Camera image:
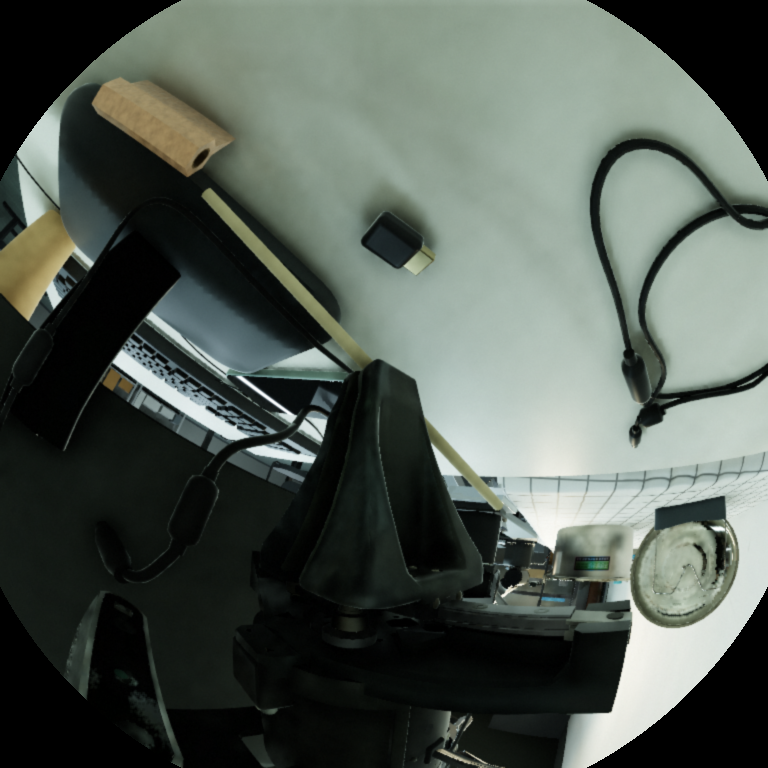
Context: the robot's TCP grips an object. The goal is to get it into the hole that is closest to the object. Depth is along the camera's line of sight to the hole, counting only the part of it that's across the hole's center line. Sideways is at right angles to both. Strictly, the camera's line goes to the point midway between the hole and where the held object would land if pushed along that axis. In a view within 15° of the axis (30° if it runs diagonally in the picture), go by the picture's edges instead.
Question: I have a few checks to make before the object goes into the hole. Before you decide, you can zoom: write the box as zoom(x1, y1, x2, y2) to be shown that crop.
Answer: zoom(150, 100, 300, 250)
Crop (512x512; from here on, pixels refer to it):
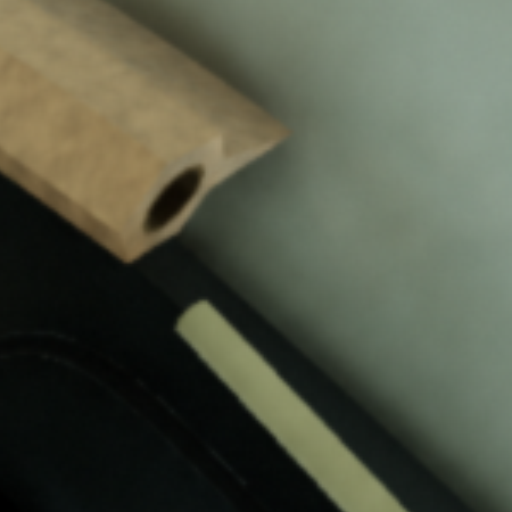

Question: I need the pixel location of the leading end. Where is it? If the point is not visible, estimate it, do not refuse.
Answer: x=193, y=317

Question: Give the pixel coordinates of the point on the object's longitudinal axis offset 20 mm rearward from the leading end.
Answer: x=304, y=436

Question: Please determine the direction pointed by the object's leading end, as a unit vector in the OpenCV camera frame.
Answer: [-0.64, -0.69, -0.34]

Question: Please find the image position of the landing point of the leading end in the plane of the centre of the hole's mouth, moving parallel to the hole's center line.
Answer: x=119, y=261

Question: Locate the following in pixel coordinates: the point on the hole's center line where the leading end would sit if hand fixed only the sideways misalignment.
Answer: x=247, y=254

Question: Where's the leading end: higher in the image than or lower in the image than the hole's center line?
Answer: lower

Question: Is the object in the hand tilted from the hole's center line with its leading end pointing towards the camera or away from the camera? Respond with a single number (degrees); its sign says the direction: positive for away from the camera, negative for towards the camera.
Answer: 13

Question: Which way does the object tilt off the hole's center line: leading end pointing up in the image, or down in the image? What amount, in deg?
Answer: up, 7 degrees

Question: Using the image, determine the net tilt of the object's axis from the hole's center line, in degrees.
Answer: 14 degrees
